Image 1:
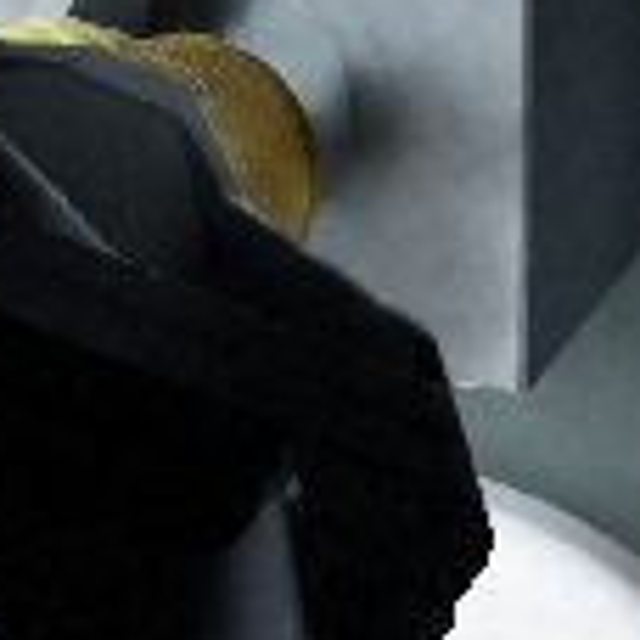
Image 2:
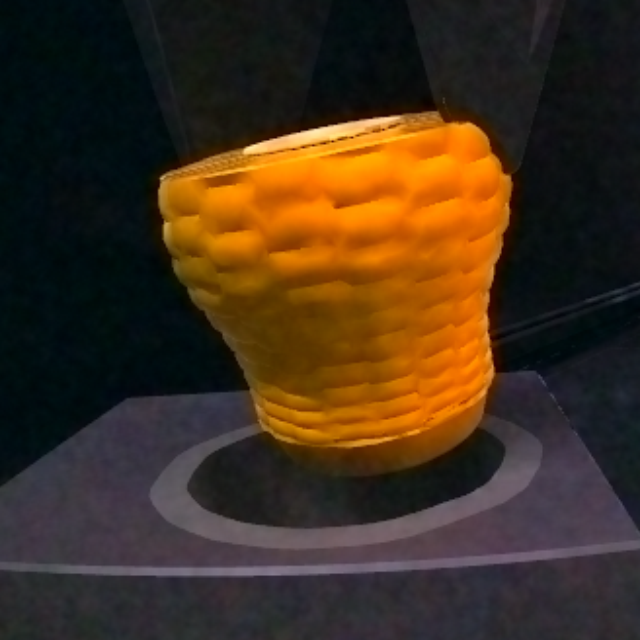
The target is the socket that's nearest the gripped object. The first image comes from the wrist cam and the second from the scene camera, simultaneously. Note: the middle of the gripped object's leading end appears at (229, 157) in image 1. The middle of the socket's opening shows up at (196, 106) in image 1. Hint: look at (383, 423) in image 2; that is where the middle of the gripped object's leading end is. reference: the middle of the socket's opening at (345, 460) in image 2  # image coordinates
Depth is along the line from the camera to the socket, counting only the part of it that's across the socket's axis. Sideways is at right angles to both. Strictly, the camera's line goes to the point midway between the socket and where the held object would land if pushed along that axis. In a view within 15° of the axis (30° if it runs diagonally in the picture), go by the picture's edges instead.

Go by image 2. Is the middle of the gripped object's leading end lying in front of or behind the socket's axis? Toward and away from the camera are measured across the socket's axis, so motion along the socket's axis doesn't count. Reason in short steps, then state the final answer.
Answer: Image 2: leading end at (383, 423), socket at (345, 460)
Image 1: leading end at (229, 157), socket at (196, 106)
Let g be the gap along the axis, d the offset away from image 2's camera, and s the offset to the right in image 2
s ≈ 5.0 mm
In image 2 it looks 3.9 mm out along the axis: 0.94 g + 0.33 d - 0.01 s = 3.9
In image 1 it looks -0.1 mm out along the axis: 0.56 g - 0.74 d + 0.38 s = -0.1
Solving: g = 2.6 mm, d = 4.6 mm
Answer: behind
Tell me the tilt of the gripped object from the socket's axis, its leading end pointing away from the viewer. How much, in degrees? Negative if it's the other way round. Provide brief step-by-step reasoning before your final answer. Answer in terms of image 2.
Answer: If it were straight, the gripped object would be seen about 73° from end-on
It's seen about 63° from end-on
Its rear end leans 73 - 63 = 10° toward the viewer, so its leading end points away from the viewer
Answer: 10
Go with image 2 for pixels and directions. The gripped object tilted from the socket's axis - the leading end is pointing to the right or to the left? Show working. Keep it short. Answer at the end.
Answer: Leading end at (383, 423)
30 mm back along its center line: (332, 183)
If it were straight, that would be at (362, 177)
The difference has a component of 30.1 px to the left
At about 8.78 px/mm, that's 30.1 / 8.78 = 3.4 mm
Its rear end leans asin(3.4 / 30) = 7° that way, so its leading end points to the right
Answer: right
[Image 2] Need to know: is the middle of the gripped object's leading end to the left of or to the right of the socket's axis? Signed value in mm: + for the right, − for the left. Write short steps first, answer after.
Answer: Leading end at (383, 423), socket at (345, 460)
Gap along the axis ≈ 2.6 mm
Pushed straight in, it lands at (385, 443)
Its miss has a component of 41.5 px to the right
Scale that way ≈ 8.24 px/mm
Offset = 41.5 / 8.24 = 5.0 mm
Answer: 5.0
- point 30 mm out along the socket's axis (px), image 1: (50, 195)
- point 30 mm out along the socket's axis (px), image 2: (319, 202)
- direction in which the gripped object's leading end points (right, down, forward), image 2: [0.16, 0.92, 0.36]
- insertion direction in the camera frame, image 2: [0.07, 0.98, 0.19]
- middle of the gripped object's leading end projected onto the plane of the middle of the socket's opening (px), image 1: (240, 150)
